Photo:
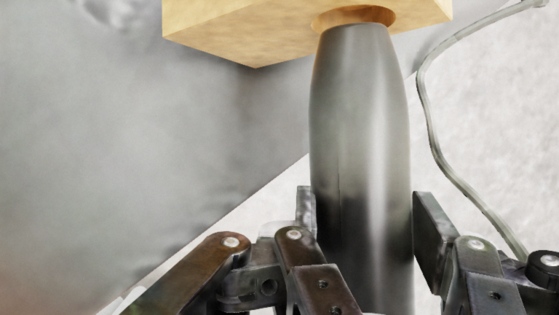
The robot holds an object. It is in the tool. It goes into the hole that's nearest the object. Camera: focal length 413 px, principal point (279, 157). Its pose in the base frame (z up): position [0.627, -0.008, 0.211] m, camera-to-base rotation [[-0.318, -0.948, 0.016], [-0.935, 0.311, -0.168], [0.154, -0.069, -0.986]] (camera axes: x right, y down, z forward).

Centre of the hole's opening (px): (352, 22)
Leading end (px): (353, 28)
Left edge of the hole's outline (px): (311, 26)
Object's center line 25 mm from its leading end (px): (356, 94)
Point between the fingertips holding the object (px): (358, 210)
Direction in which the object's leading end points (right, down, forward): [-0.06, -0.99, -0.10]
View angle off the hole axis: 69°
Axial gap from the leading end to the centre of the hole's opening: 2.5 mm
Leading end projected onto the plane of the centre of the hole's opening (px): (352, 22)
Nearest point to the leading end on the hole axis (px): (353, 29)
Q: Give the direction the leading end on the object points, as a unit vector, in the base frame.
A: [0.96, -0.23, 0.16]
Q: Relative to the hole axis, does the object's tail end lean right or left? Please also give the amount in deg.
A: 0°
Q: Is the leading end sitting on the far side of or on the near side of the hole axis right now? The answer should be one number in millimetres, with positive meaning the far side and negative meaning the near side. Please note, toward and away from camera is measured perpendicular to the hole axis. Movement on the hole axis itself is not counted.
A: -0.7
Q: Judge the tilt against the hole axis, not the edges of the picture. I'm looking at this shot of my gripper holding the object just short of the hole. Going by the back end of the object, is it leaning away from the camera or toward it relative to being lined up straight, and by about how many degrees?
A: Away from the camera, 10°
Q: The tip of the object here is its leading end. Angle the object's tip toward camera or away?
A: away
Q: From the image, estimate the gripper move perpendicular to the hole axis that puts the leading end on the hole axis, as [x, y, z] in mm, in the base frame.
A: [-0.1, -0.2, -0.6]
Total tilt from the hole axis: 10°
